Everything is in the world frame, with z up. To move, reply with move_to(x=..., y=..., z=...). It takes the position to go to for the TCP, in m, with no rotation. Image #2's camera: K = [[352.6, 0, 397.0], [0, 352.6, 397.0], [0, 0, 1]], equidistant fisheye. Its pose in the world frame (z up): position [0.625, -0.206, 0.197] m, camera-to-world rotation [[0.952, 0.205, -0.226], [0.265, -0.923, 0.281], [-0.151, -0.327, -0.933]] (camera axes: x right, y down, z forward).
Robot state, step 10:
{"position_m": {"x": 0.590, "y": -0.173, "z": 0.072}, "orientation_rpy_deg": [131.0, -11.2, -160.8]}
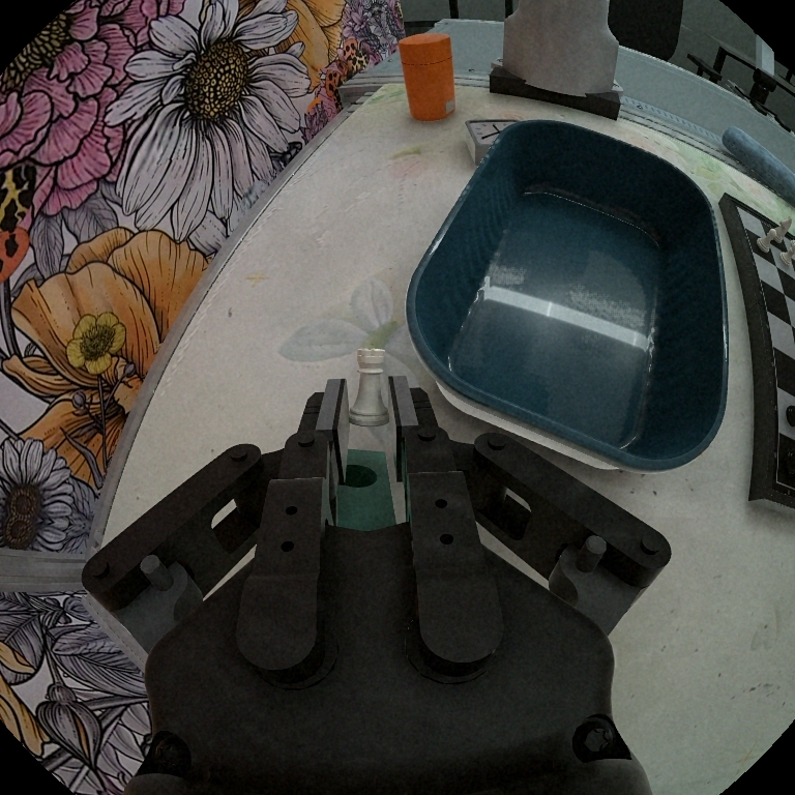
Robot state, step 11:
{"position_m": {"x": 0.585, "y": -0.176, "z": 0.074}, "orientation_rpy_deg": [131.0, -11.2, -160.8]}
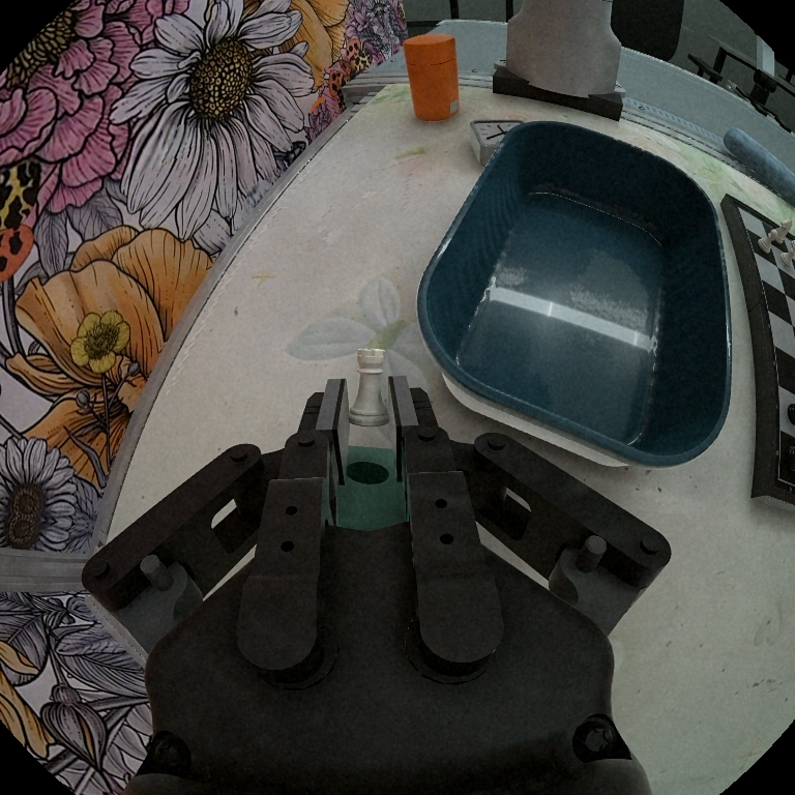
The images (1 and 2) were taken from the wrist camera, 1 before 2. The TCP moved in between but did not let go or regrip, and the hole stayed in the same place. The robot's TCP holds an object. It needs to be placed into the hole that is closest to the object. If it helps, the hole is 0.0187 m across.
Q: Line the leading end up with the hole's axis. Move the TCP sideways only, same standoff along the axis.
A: move_to(x=0.587, y=-0.177, z=0.075)

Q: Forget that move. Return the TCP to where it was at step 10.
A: move_to(x=0.590, y=-0.173, z=0.072)

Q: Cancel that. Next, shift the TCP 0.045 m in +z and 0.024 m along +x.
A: move_to(x=0.609, y=-0.176, z=0.119)
